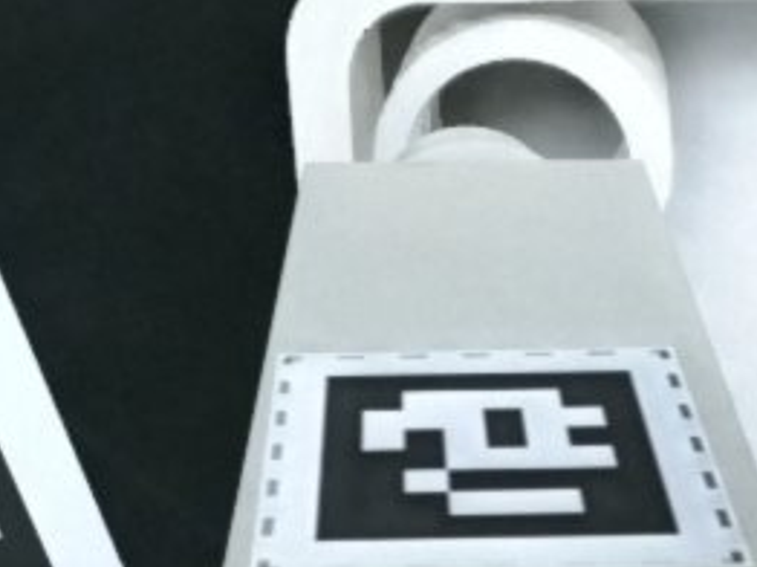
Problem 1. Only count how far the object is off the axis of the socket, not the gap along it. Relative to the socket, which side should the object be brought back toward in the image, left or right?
Right
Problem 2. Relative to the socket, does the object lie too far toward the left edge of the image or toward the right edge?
It lies too far toward the left edge.
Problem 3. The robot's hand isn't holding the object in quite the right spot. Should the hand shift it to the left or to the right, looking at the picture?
It should shift it to the right.
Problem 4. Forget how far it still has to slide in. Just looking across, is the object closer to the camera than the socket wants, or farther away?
farther away
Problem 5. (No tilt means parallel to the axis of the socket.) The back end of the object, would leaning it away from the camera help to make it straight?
Yes
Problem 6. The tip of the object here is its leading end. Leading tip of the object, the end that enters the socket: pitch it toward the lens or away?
Toward the lens
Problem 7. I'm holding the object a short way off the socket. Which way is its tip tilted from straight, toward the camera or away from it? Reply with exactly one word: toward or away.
away
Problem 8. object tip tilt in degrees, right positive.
-6
